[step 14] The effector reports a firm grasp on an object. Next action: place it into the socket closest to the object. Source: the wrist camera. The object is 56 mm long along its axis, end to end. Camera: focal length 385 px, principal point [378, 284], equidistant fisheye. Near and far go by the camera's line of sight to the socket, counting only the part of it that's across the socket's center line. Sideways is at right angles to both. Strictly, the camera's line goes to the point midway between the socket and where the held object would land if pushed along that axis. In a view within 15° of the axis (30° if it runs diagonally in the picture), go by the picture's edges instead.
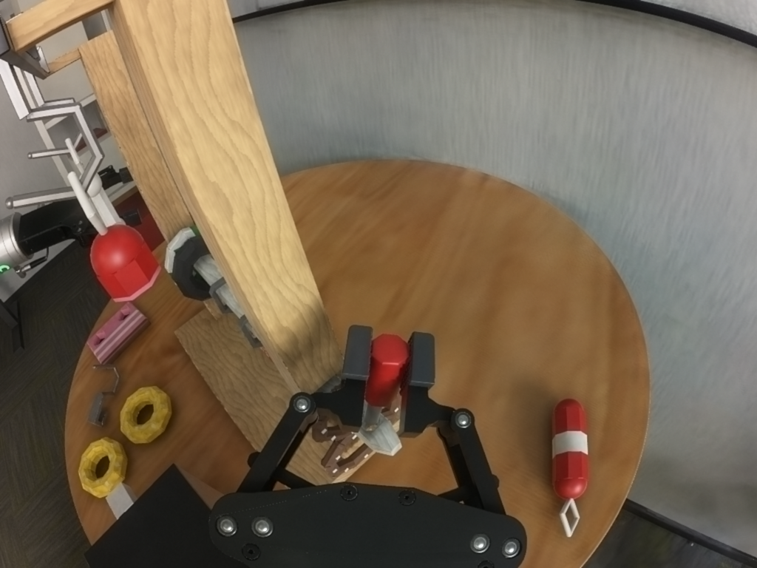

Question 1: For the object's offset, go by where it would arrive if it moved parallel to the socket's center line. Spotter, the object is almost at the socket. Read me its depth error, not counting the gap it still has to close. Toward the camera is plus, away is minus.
+1 mm

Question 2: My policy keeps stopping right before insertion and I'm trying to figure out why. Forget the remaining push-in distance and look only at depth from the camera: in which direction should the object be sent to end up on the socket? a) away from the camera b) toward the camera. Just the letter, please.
a

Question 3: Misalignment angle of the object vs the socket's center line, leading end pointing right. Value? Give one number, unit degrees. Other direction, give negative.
-16

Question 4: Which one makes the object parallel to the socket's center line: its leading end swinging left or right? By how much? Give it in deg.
16 deg right

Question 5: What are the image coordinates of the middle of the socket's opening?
[369, 422]

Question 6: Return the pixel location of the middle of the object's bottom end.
[369, 423]

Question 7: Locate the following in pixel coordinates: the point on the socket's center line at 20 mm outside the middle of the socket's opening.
[361, 401]

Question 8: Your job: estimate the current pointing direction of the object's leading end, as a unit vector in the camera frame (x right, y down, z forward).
[-0.14, 0.72, 0.68]

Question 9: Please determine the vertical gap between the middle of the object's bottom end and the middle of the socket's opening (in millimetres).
1

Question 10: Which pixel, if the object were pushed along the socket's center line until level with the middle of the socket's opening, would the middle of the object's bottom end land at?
[370, 424]
